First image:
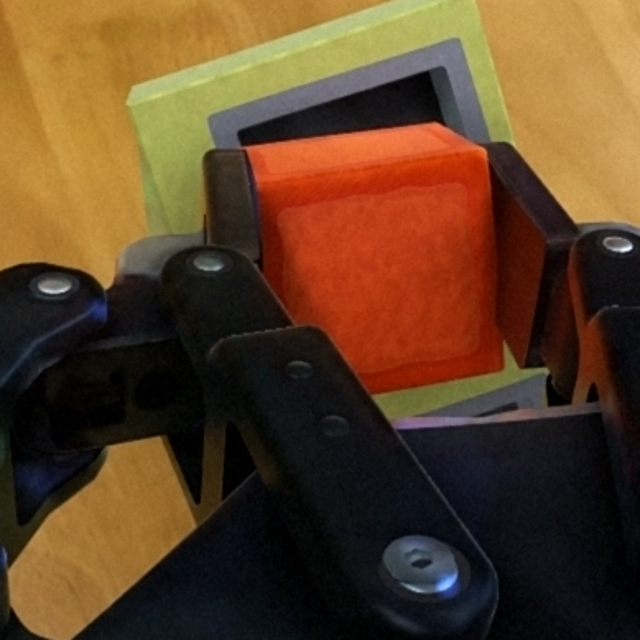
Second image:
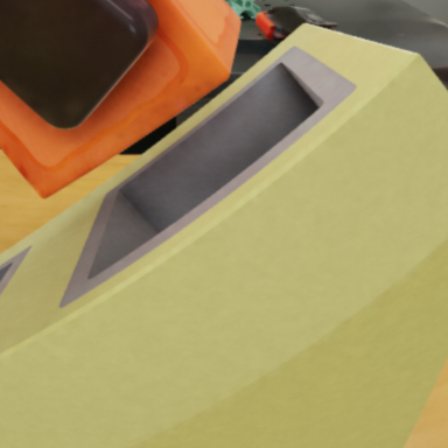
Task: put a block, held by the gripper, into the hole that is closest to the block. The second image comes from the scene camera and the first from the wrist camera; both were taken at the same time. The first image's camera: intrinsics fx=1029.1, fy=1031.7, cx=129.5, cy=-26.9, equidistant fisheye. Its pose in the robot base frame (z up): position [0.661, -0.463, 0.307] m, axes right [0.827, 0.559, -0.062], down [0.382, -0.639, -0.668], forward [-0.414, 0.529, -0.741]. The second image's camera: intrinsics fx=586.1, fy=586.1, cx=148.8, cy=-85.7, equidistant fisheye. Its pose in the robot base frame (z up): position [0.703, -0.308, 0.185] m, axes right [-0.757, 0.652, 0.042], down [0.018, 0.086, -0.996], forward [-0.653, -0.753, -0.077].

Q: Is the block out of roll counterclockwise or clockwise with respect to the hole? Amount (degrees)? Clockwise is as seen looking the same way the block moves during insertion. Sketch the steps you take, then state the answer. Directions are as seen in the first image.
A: Across its leading end, its midline runs from (245, 252) to (447, 220)
Matched to the hole, that would run from (249, 270) to (444, 202)
So it's rolled about 11° clockwise
Answer: Clockwise, 11°
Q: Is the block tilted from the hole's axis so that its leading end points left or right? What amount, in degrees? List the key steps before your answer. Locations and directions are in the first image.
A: Leading end at (348, 236)
20 mm back along its center line: (370, 267)
If it were straight, that would be at (366, 272)
The difference has a component of 3.8 px right
At about 6.18 px/mm, that's 3.8 / 6.18 = 0.6 mm
Its tail end leans asin(0.6 / 20) = 2° that way, so its leading end points left
Answer: Left, 2°
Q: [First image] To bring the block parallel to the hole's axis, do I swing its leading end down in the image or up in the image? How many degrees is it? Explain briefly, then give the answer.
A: Leading end at (348, 236)
20 mm back along its center line: (370, 267)
If it were straight, that would be at (366, 272)
The difference has a component of 4.7 px up in the image
At about 5.95 px/mm, that's 4.7 / 5.95 = 0.8 mm
Its tail end leans asin(0.8 / 20) = 2° that way, so its leading end points down in the image
Answer: Up, 2°
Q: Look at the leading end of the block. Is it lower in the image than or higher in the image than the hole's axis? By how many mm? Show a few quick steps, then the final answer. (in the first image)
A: Leading end at (348, 236), hole at (372, 200)
Gap along the axis ≈ 11.1 mm
Pushed straight in, it lands at (339, 220)
Its miss has a component of 19.2 px down in the image
Scale that way ≈ 5.14 px/mm
Offset = 19.2 / 5.14 = 3.7 mm
Answer: Lower, 3.7 mm
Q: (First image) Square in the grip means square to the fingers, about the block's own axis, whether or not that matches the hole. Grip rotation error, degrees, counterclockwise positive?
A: +8°
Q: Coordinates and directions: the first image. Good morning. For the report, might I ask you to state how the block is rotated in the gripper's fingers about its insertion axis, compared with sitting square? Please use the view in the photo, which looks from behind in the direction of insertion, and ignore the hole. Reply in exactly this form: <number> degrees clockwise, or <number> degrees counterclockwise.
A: 8 degrees counterclockwise
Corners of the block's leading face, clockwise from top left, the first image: (233, 147), (438, 117), (454, 318), (256, 350)
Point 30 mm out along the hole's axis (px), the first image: (404, 246)
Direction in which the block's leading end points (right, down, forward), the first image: [0.03, 0.00, 1.00]
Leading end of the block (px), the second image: (153, 105)
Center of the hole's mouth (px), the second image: (201, 156)
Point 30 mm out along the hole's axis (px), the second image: (86, 19)
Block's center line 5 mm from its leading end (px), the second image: (136, 83)
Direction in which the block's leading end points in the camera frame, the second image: [0.62, 0.78, -0.10]
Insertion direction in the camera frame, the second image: [0.64, 0.76, -0.14]
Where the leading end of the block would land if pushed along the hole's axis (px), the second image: (193, 151)
